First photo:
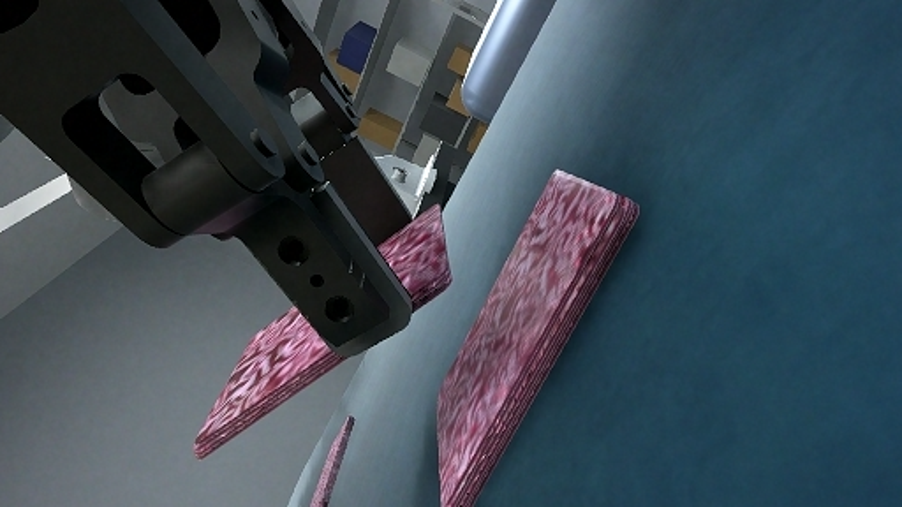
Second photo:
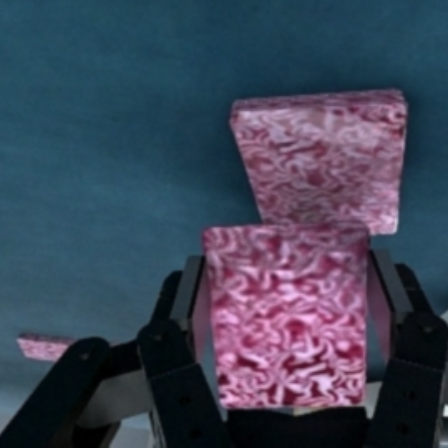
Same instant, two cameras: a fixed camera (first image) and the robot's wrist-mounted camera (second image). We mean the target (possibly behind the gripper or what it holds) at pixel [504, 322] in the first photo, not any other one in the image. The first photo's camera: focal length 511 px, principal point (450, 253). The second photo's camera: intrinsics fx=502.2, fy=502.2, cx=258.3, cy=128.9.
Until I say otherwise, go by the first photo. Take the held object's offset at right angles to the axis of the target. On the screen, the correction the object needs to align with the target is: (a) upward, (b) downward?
(a) upward
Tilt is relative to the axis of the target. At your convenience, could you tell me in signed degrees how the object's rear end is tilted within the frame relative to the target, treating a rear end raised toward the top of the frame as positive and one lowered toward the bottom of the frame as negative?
+23°
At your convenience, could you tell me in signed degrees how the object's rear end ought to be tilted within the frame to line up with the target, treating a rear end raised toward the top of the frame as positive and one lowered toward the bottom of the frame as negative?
-23°
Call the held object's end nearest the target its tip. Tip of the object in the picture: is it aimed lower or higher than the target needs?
lower
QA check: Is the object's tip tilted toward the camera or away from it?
The tip is tilted 17° away from the camera.
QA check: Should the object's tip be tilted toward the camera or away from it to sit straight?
The tip should be tilted 17° toward the camera.
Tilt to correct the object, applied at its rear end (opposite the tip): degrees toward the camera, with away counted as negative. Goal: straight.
-17°
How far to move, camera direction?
24 mm toward the camera.
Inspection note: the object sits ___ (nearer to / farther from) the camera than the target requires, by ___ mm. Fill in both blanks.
Farther from, 24 mm
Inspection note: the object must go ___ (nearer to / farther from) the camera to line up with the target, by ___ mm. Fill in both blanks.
Nearer to, 24 mm
